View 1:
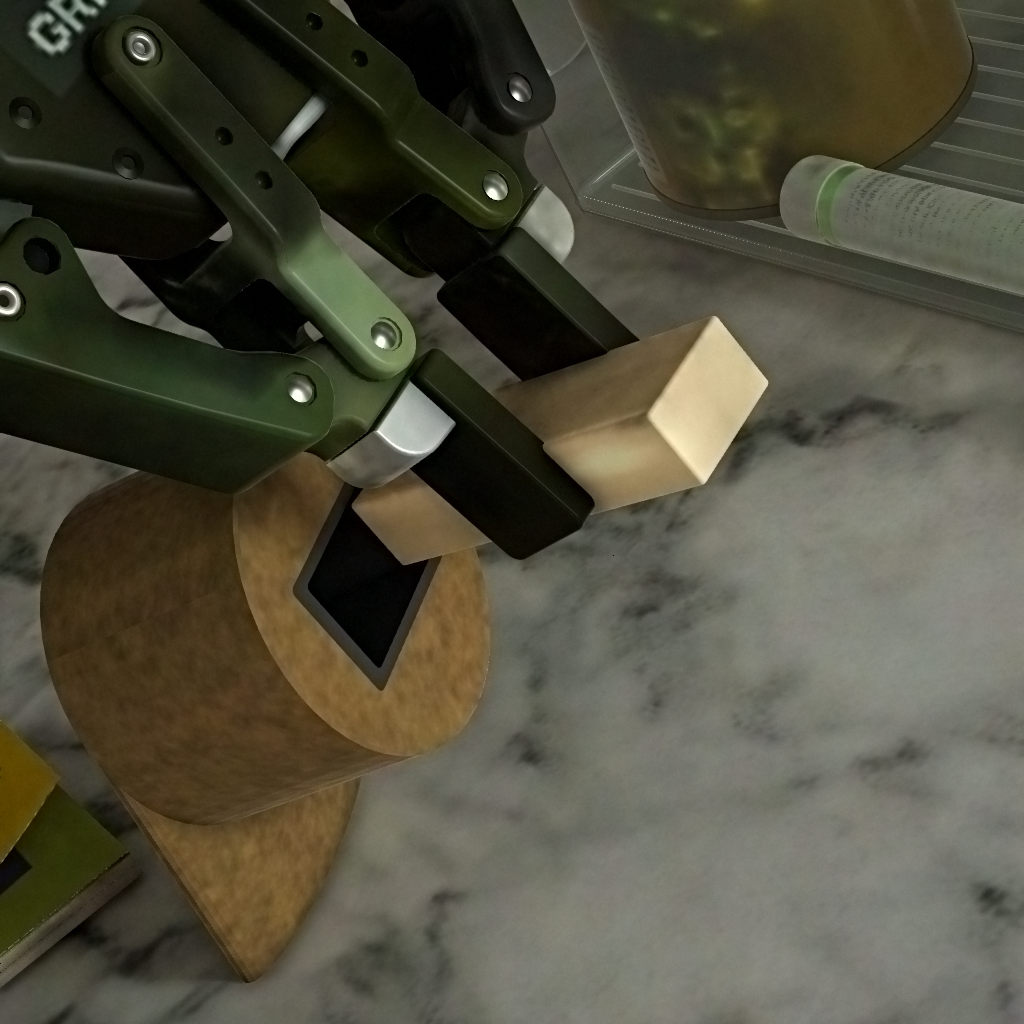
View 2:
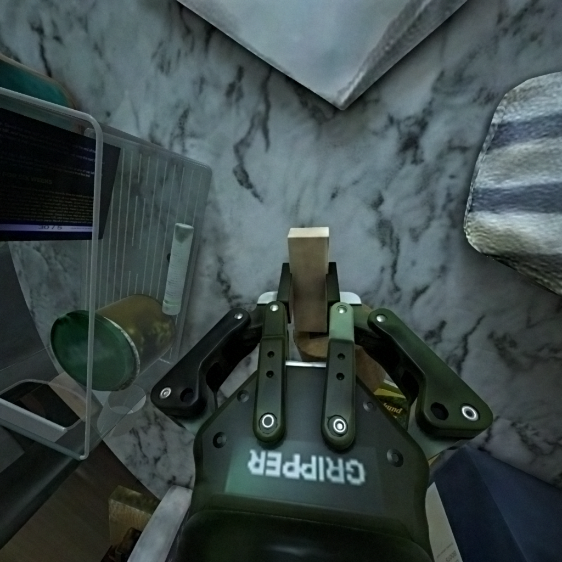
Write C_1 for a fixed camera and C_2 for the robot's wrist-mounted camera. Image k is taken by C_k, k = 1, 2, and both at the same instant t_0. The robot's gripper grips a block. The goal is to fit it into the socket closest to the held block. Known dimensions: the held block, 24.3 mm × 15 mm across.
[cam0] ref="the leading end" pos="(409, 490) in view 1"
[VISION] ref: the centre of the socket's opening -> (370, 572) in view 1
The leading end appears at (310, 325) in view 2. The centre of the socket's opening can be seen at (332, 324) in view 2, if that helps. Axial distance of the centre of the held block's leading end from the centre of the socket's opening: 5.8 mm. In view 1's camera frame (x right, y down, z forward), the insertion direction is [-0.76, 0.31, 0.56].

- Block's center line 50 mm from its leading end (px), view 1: (596, 433)
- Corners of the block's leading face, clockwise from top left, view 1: (417, 413), (469, 474), (402, 567), (348, 506)
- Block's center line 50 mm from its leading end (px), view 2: (309, 269)
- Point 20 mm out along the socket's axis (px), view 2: (326, 304)
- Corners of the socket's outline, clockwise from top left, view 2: (314, 319), (350, 312), (353, 330), (313, 336)
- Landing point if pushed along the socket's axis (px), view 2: (312, 330)
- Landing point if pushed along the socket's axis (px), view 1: (385, 500)

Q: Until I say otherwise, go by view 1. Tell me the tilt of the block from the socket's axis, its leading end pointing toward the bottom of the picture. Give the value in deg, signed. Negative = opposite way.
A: -4

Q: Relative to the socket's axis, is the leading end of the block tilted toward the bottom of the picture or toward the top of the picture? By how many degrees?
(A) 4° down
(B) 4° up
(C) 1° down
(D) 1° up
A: B

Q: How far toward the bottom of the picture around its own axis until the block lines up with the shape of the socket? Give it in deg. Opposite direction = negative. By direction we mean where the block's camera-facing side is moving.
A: +2

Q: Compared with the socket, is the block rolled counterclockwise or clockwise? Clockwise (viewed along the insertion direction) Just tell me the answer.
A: Clockwise

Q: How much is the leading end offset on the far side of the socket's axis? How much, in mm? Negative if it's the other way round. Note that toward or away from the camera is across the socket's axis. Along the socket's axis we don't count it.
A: +12.3

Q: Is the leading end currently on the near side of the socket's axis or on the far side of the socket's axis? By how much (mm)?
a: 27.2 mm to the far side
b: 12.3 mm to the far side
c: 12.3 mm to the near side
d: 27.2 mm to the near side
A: b

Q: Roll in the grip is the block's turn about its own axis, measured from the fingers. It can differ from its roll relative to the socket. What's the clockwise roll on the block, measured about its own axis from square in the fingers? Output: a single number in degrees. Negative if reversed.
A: +2

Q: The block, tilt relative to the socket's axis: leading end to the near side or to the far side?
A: Far side
